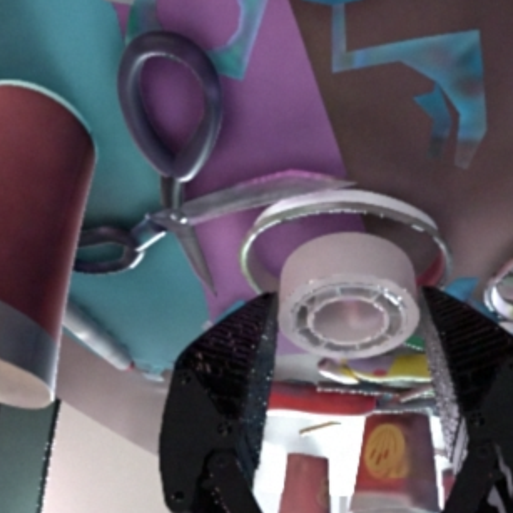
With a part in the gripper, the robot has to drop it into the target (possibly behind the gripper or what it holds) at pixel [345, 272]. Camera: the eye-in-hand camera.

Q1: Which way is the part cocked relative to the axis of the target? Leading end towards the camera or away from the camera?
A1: Away
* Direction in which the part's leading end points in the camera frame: [-0.02, -0.78, 0.63]
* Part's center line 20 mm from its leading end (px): (348, 320)
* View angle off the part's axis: 49 degrees
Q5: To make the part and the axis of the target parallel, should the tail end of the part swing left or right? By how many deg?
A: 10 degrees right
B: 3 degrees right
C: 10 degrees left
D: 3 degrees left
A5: D
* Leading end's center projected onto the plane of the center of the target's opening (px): (348, 267)
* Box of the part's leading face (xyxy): [281, 231, 413, 319]
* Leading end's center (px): (347, 279)
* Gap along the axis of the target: 6 mm
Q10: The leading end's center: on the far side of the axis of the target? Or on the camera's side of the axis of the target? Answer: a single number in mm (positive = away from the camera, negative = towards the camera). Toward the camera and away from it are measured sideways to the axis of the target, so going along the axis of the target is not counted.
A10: -4
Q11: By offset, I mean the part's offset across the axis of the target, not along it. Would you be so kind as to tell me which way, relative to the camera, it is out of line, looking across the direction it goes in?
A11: Toward the camera
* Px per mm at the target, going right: 2.5
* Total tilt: 11 degrees
